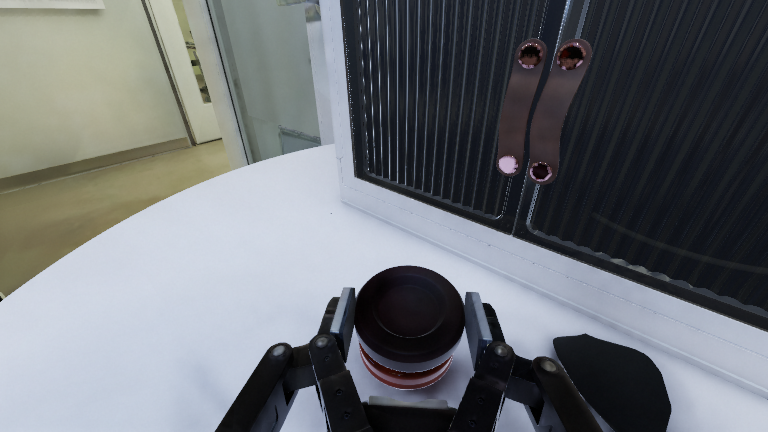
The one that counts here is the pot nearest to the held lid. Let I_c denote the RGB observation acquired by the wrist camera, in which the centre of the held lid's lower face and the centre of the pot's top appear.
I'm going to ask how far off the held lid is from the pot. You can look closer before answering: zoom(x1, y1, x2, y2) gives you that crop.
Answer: zoom(310, 240, 500, 430)
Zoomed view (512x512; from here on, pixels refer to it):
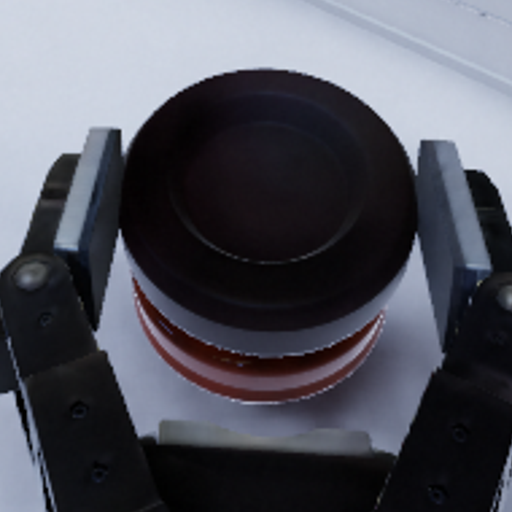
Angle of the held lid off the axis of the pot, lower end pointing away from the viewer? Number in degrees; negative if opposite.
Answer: 6
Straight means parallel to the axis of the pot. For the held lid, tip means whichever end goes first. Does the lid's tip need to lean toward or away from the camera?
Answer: It needs to lean toward the camera.
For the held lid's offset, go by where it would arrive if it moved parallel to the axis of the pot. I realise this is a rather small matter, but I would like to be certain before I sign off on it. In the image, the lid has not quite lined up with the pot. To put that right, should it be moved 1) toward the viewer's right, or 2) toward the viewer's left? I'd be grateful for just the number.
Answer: 2
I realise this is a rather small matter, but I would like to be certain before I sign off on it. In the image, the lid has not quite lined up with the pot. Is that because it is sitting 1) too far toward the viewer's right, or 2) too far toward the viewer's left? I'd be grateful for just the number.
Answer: 1
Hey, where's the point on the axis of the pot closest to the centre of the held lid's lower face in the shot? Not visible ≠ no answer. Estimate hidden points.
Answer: (261, 192)
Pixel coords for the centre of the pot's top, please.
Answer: (259, 243)
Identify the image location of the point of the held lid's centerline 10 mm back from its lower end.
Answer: (265, 189)
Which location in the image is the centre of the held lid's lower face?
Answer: (264, 215)
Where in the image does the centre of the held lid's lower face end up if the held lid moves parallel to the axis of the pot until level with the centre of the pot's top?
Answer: (263, 267)
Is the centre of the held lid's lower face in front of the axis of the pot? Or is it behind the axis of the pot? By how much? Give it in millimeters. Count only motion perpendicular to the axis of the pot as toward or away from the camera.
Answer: 6.9 mm in front
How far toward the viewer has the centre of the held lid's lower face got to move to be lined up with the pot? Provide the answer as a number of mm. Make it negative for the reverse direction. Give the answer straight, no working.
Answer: -6.9
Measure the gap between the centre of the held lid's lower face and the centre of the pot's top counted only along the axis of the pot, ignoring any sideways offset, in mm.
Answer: 18.7
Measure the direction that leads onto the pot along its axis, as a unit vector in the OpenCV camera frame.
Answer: [0.02, 0.85, 0.52]
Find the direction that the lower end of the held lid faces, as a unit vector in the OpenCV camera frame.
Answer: [0.04, 0.79, 0.61]
